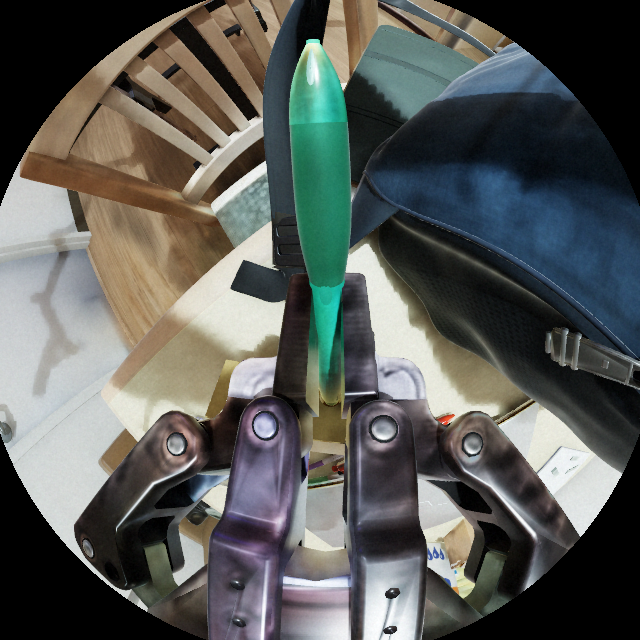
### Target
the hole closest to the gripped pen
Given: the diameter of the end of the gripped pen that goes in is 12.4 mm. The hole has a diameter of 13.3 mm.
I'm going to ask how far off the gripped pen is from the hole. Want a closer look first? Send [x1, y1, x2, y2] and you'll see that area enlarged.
[290, 360, 390, 460]
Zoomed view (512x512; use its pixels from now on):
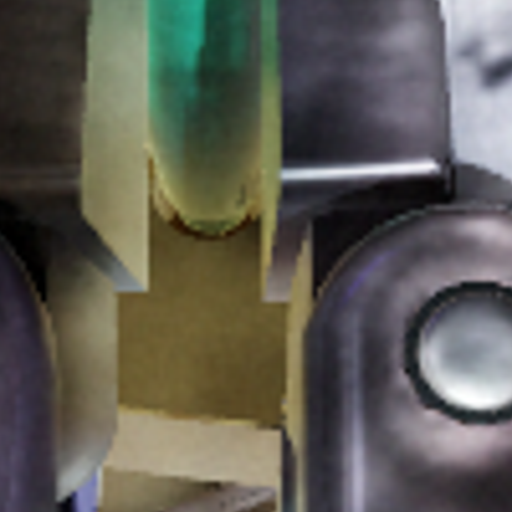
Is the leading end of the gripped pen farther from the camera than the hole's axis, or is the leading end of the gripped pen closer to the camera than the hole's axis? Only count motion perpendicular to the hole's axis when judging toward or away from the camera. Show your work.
Leading end at [212, 203], hole at [210, 185]
Gap along the axis ≈ 3.7 mm
Pushed straight in, it lands at [212, 215]
Its miss has a component of 29.6 px closer to the camera
Scale that way ≈ 8.01 px/mm
Offset = 29.6 / 8.01 = 3.7 mm
Answer: Closer
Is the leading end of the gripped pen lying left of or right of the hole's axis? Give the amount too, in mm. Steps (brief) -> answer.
Leading end at [212, 203], hole at [210, 185]
Gap along the axis ≈ 3.7 mm
Pushed straight in, it lands at [212, 215]
Its miss has a component of 1.8 px right
Scale that way ≈ 8.77 px/mm
Offset = 1.8 / 8.77 = 0.2 mm
Answer: Right, 0.2 mm
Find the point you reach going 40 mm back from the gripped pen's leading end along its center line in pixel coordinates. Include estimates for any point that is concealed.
[206, 26]
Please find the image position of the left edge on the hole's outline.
[151, 187]
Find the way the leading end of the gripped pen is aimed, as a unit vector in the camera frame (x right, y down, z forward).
[0.05, 0.66, 0.75]
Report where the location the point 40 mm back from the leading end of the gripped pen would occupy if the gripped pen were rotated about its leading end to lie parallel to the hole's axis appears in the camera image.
[208, 26]
